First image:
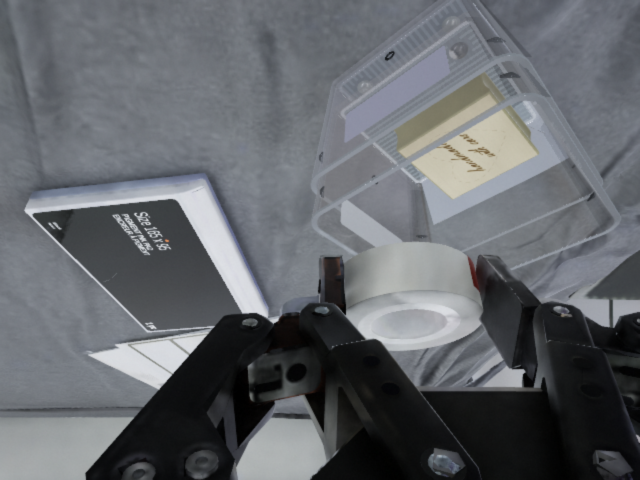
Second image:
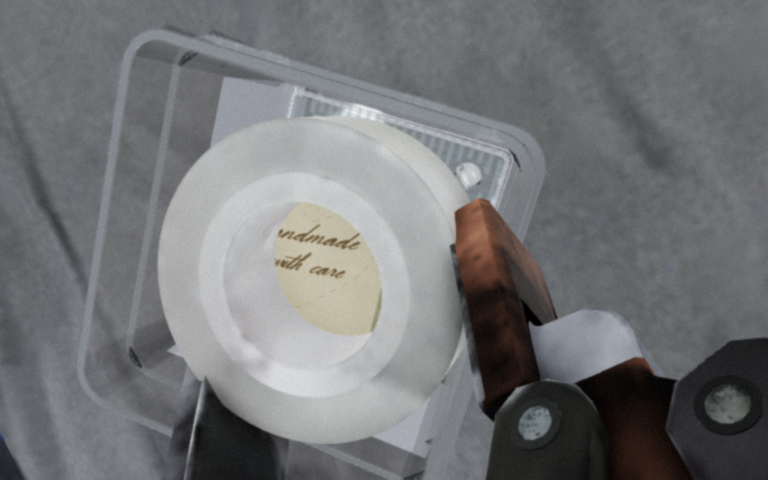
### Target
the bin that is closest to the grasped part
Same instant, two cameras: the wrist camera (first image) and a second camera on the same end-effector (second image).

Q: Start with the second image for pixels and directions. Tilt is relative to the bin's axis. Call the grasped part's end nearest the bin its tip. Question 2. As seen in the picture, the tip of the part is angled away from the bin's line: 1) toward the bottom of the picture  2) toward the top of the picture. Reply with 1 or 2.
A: 1
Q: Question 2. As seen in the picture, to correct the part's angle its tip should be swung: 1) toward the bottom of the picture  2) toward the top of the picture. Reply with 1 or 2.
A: 2
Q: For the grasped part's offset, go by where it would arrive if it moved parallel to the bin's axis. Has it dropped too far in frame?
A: No
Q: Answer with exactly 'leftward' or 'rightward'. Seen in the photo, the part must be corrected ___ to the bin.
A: leftward
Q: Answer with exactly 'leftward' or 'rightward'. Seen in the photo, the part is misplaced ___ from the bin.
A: rightward
